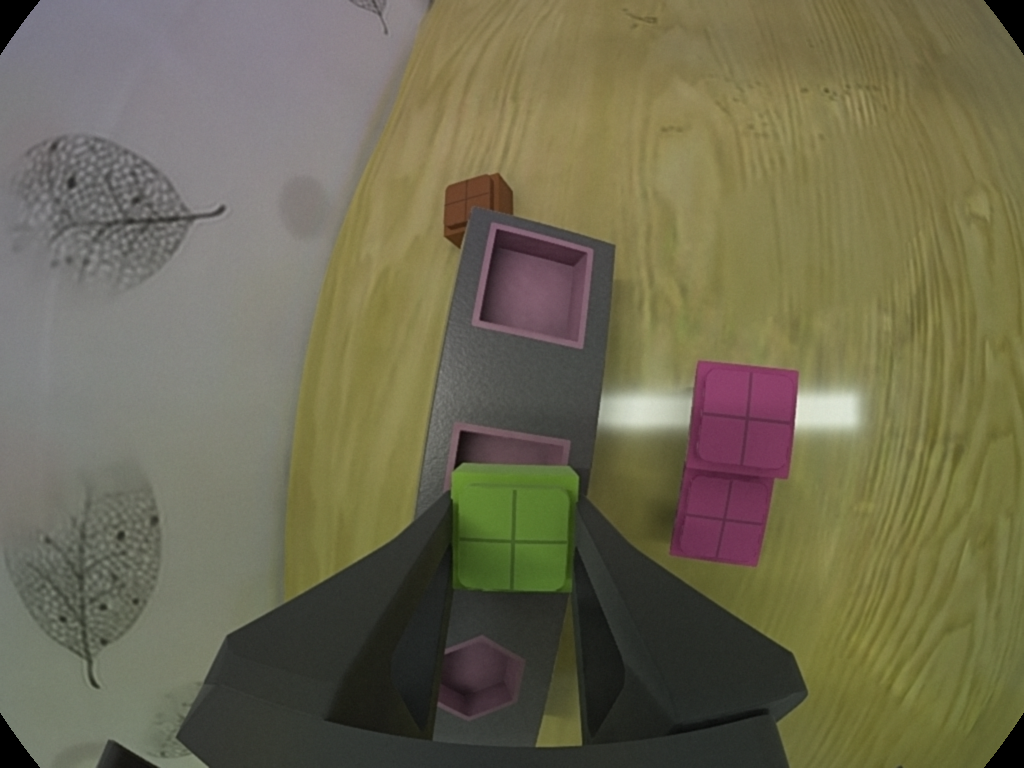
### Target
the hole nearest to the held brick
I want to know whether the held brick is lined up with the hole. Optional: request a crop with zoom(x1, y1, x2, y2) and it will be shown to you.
zoom(400, 380, 660, 640)
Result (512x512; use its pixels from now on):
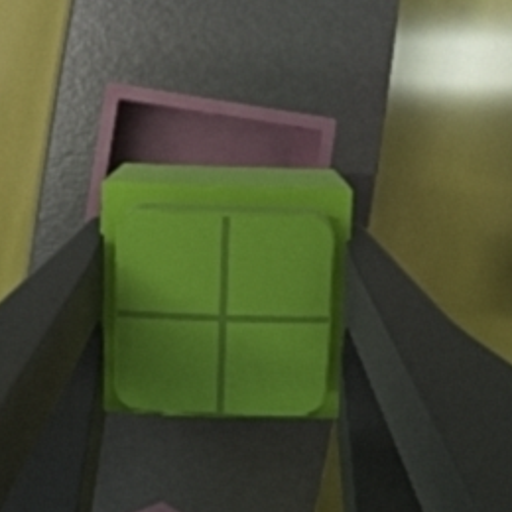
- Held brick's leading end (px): (225,270)
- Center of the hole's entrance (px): (207,219)
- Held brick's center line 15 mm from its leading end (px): (223,297)
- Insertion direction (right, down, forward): [-0.23, 0.11, 0.97]

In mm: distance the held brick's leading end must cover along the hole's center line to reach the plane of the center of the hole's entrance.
Can't tell exactly from nearly end-on: roughly 1 to 15 mm. A look from the side would settle it.
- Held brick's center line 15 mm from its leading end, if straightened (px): (251,291)
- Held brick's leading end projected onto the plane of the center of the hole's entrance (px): (209,257)

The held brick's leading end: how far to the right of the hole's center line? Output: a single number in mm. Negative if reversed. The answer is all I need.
0

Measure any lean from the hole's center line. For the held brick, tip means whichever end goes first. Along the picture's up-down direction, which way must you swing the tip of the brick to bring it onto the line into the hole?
Downward

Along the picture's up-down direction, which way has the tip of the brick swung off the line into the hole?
Upward

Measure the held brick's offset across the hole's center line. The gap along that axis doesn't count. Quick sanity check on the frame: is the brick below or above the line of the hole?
Below

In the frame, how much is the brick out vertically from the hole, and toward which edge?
6 mm, toward the bottom edge

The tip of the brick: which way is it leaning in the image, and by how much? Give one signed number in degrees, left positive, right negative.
-14.3°

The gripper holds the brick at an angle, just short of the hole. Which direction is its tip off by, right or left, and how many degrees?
Right, 14.3 degrees

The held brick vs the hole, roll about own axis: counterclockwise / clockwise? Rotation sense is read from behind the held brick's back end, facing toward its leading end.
Counterclockwise
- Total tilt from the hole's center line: 14.6 deg
